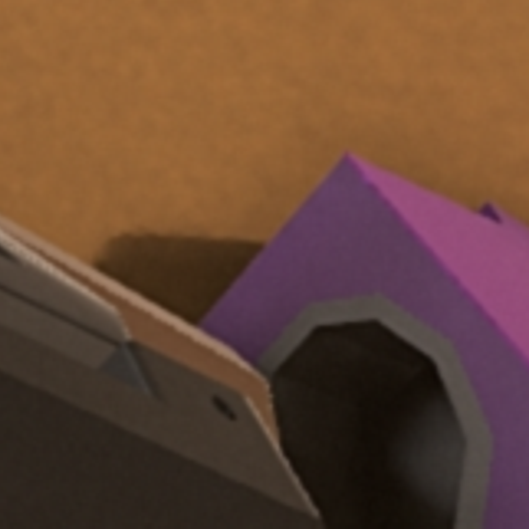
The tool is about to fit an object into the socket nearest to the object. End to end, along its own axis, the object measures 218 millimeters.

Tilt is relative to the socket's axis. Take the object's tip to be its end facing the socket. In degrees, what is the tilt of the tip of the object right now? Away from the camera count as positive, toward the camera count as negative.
-4°
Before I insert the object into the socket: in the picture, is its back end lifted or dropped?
Lifted
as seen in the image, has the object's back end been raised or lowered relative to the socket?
it's been raised.
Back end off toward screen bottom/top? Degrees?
Toward screen top, 7°
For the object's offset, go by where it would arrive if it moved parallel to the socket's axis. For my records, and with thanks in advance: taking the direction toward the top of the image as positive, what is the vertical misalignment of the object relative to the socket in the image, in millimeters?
-10.0 mm
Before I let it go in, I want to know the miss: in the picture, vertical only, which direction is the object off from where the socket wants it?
Down
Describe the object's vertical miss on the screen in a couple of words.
Too far down
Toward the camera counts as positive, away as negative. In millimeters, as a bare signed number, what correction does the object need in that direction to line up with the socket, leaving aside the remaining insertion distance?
25.2
